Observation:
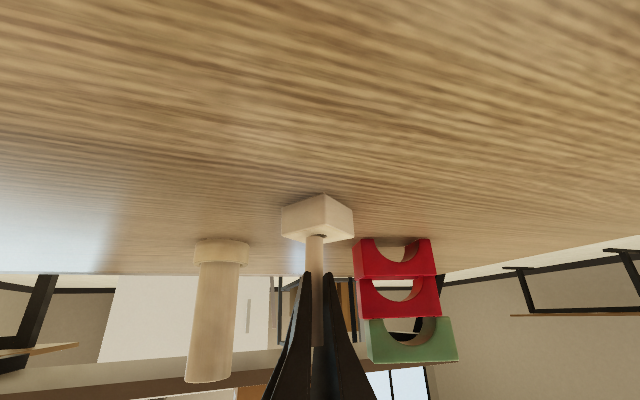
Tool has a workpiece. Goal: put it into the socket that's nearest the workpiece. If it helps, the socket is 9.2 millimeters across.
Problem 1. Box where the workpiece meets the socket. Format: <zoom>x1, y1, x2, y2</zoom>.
<zoom>250, 210, 360, 320</zoom>
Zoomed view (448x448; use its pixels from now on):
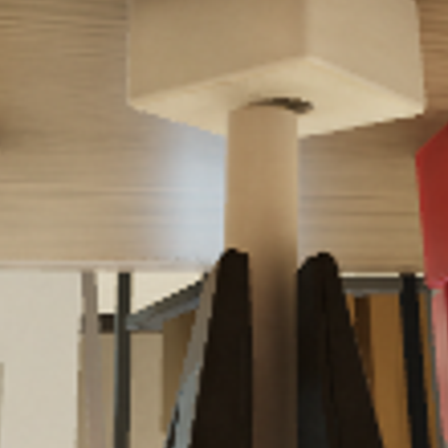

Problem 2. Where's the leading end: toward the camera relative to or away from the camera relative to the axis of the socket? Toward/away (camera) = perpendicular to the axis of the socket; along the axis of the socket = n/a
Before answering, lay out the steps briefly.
Leading end at [262, 114], socket at [276, 109]
Gap along the axis ≈ 2.1 mm
Pushed straight in, it lands at [261, 97]
Its miss has a component of 12.4 px toward the camera
Scale that way ≈ 2.11 px/mm
Offset = 12.4 / 2.11 = 5.9 mm
Final answer: toward

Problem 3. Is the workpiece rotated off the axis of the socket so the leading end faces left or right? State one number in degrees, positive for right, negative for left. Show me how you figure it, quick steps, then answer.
Leading end at [262, 114]
30 mm back along its center line: [260, 368]
If it were straight, that would be at [269, 368]
The difference has a component of 9.2 px left
At about 8.69 px/mm, that's 9.2 / 8.69 = 1.1 mm
Its rear end leans asin(1.1 / 30) = 2° that way, so its leading end points right
Final answer: +2
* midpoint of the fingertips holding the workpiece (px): [271, 268]
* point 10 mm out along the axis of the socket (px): [279, 185]
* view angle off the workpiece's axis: 75 deg
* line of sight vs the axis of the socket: 75 deg
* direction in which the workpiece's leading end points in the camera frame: [0.00, -0.92, 0.39]
